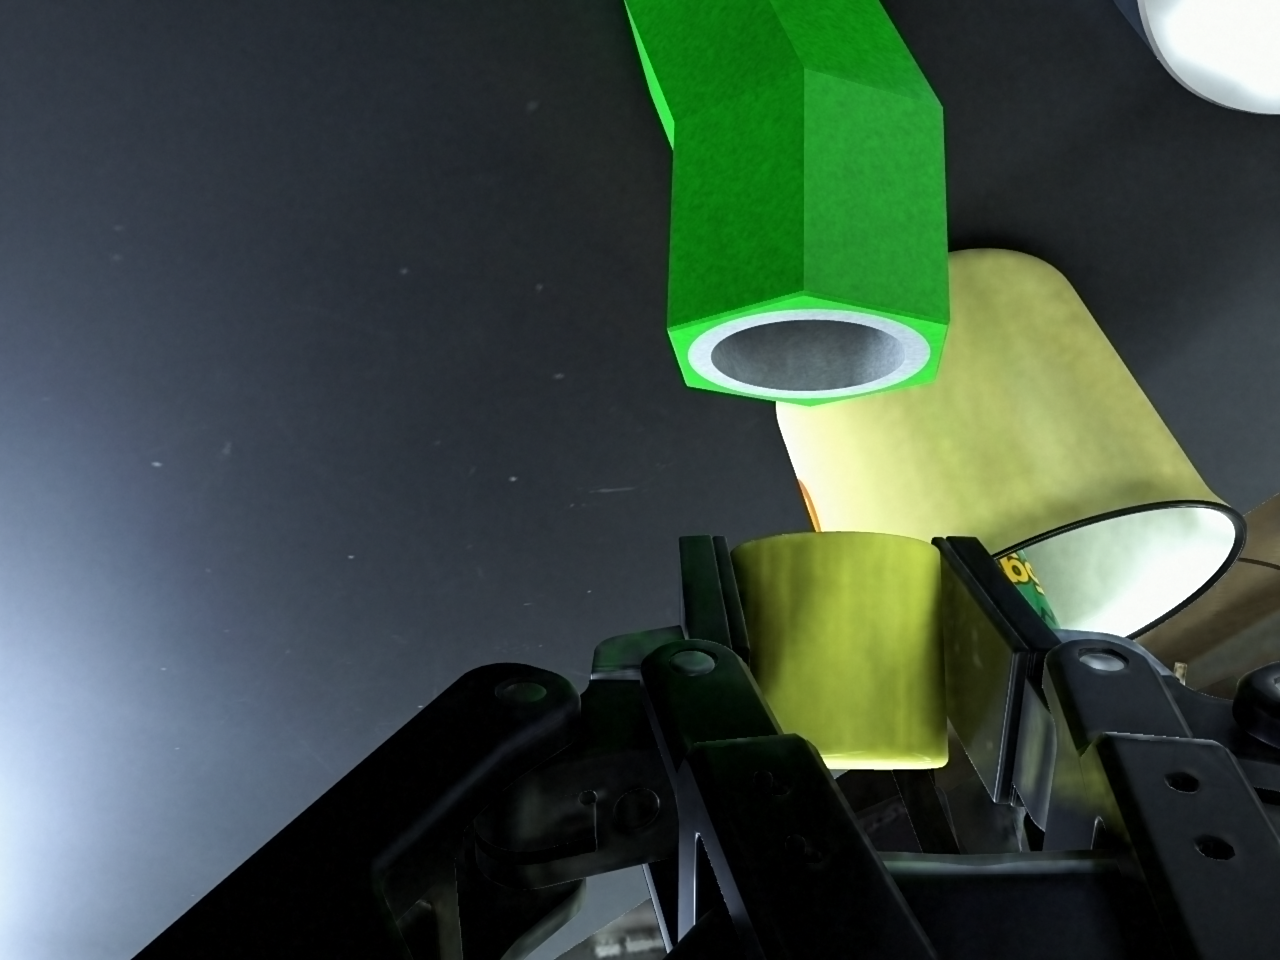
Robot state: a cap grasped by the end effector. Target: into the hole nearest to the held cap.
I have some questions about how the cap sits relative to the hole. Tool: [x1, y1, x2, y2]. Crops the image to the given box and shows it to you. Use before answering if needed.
[430, 90, 1200, 860]
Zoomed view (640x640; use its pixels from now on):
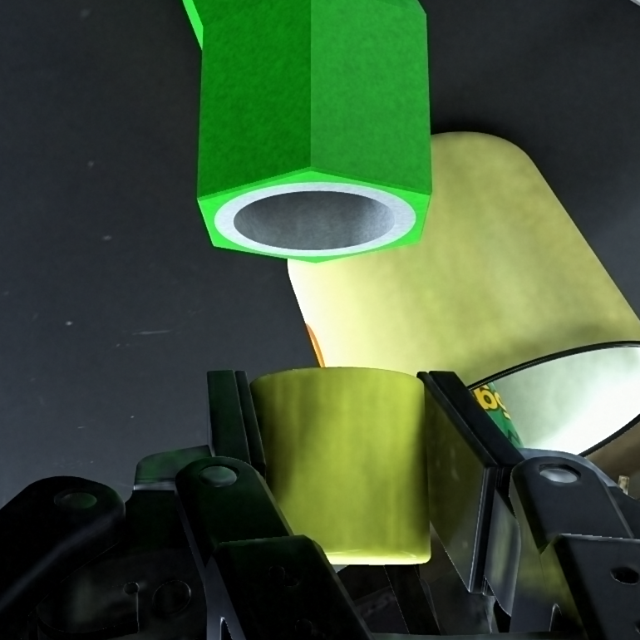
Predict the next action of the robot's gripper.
Shift the cap 4 mm to the left and 9 mm away from the viewer. Then slide it straight in.
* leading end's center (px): [334, 386]
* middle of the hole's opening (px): [313, 222]
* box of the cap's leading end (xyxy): [248, 366, 423, 403]
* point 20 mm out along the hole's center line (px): [313, 321]
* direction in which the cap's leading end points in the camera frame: [0.03, -0.96, 0.28]
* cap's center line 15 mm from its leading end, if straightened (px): [335, 472]
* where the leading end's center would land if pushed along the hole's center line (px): [334, 204]
